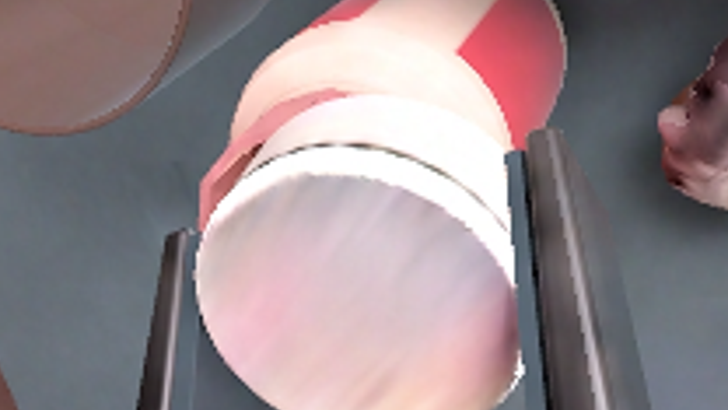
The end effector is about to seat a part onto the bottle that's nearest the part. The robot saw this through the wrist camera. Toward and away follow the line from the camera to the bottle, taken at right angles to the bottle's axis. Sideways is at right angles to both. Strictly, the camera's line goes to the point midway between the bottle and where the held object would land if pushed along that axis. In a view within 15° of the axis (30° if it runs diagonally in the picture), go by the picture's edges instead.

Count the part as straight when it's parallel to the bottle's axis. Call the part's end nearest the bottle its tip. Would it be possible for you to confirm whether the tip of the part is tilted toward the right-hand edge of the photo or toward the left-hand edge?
It is tilted toward the left-hand edge.

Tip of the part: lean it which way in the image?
Right

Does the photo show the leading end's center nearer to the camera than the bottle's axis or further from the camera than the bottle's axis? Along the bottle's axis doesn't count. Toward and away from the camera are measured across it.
Nearer

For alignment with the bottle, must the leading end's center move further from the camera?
Yes

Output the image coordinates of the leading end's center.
[390, 233]

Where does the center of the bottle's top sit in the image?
[308, 241]

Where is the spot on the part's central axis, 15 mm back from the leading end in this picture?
[364, 298]

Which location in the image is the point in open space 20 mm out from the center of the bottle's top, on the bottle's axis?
[249, 316]

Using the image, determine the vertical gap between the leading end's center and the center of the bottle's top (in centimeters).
0.30 cm

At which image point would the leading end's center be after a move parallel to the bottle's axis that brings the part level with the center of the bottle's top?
[397, 223]

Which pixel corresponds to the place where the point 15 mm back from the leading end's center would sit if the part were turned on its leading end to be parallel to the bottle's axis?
[353, 290]

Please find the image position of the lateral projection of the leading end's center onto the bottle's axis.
[300, 251]
